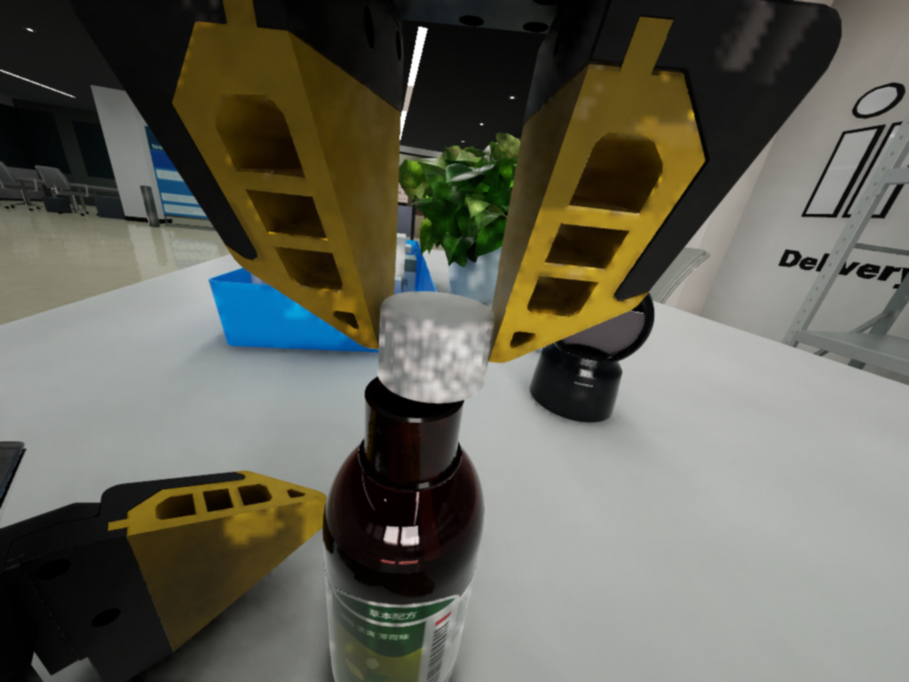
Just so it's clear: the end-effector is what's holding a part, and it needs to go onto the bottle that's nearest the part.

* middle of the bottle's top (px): (415, 391)
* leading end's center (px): (432, 373)
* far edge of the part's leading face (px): (433, 350)
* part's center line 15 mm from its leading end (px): (437, 322)
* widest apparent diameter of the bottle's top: 100 px
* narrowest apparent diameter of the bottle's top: 53 px
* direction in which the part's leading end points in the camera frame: [-0.12, 0.92, 0.38]
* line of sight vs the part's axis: 61.4°
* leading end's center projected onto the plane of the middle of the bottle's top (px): (431, 379)
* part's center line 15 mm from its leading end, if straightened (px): (437, 322)
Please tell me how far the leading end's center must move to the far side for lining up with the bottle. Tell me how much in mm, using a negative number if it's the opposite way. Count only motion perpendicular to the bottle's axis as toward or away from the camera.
-7.1
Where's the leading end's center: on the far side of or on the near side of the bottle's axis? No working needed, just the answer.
far side
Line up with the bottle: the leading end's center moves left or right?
left
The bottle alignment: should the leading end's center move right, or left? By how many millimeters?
4.0 mm left
